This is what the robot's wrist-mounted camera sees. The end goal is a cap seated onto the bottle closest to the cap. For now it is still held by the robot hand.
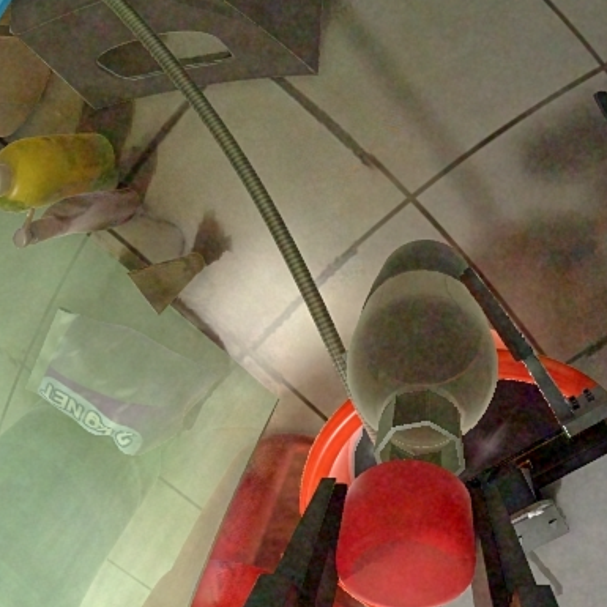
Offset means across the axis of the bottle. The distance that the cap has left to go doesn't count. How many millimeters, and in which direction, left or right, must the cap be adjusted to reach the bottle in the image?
3 mm, right

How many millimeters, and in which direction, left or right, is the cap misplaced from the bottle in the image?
3 mm, left

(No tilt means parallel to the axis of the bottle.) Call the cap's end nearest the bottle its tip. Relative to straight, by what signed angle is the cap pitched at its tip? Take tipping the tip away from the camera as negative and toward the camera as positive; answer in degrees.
+5°

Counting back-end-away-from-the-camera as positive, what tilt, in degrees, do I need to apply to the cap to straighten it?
-5 degrees

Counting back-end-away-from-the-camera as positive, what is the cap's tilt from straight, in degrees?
5 degrees
